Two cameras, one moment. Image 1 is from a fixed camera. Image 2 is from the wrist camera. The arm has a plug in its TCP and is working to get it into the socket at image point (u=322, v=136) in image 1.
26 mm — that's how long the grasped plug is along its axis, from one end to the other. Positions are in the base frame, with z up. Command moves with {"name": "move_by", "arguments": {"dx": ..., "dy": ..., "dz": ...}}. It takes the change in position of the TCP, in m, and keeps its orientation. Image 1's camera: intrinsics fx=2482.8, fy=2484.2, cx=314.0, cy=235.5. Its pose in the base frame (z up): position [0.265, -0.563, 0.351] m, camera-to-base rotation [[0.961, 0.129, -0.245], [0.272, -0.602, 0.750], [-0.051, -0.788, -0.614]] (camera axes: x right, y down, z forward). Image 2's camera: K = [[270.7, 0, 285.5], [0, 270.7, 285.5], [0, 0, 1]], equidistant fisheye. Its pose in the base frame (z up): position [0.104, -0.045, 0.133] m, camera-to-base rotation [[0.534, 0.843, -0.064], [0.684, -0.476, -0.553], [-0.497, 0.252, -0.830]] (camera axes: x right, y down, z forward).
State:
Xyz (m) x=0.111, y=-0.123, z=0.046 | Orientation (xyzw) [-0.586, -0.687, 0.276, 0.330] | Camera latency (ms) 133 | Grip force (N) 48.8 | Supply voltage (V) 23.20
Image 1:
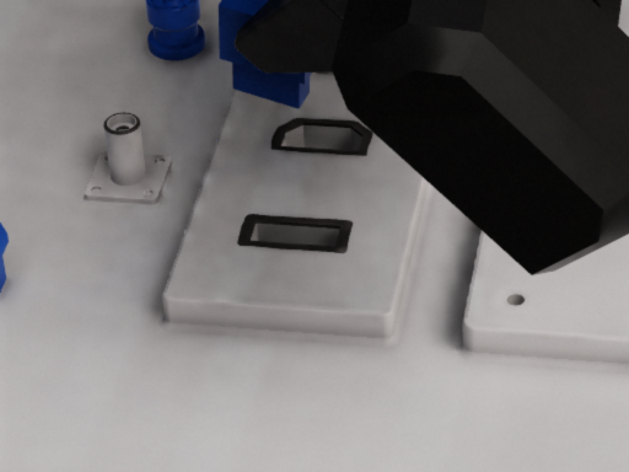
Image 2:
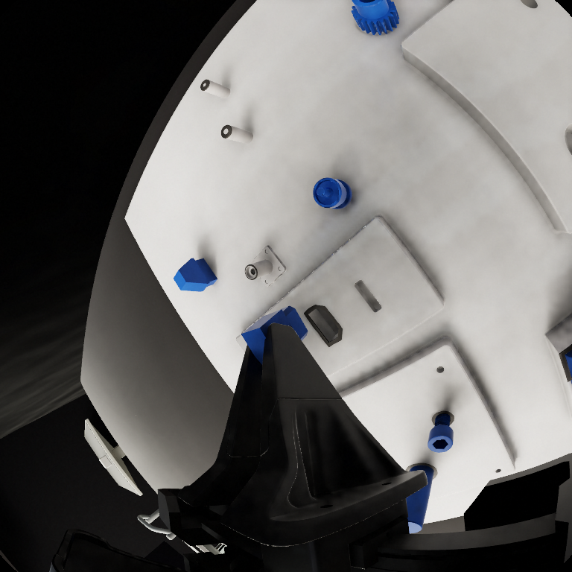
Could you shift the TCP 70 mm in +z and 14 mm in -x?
{"name": "move_by", "arguments": {"dx": -0.014, "dy": 0.000, "dz": 0.070}}
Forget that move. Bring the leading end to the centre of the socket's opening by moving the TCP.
{"name": "move_by", "arguments": {"dx": 0.010, "dy": 0.004, "dz": -0.015}}
